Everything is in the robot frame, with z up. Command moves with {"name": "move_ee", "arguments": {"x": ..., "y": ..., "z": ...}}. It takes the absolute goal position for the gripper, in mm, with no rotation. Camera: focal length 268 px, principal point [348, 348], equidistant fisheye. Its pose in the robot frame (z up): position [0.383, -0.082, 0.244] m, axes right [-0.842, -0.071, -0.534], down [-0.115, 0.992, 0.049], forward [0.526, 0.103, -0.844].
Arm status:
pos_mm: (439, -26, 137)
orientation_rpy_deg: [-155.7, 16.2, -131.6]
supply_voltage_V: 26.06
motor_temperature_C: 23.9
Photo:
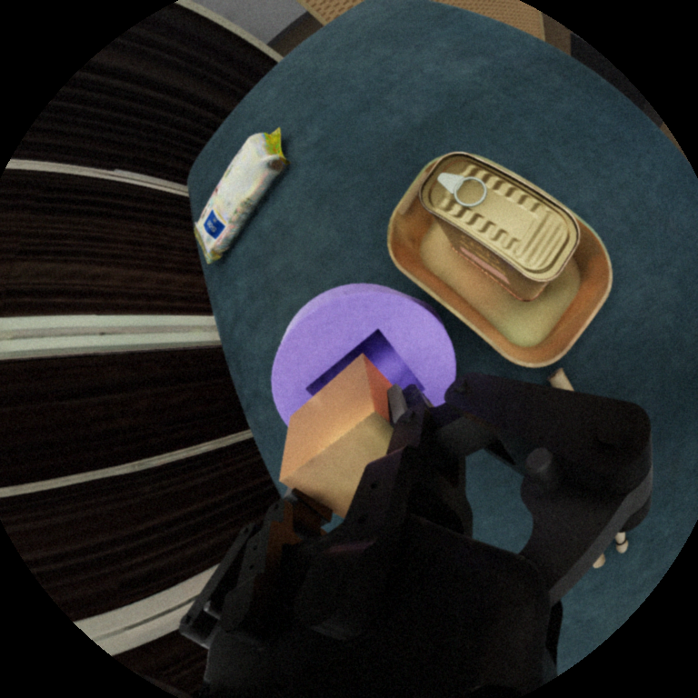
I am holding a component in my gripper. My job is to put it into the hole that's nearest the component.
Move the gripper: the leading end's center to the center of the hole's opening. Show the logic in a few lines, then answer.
Now at (439, -26, 137)
Move by (5, -10, -22)
x: 439 + 5 = 444
y: -26 - 10 = -36
z: 137 - 22 = 115
Answer: {"name": "move_ee", "arguments": {"x": 444, "y": -36, "z": 115}}

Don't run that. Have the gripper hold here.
{"name": "move_ee", "arguments": {"x": 439, "y": -26, "z": 137}}
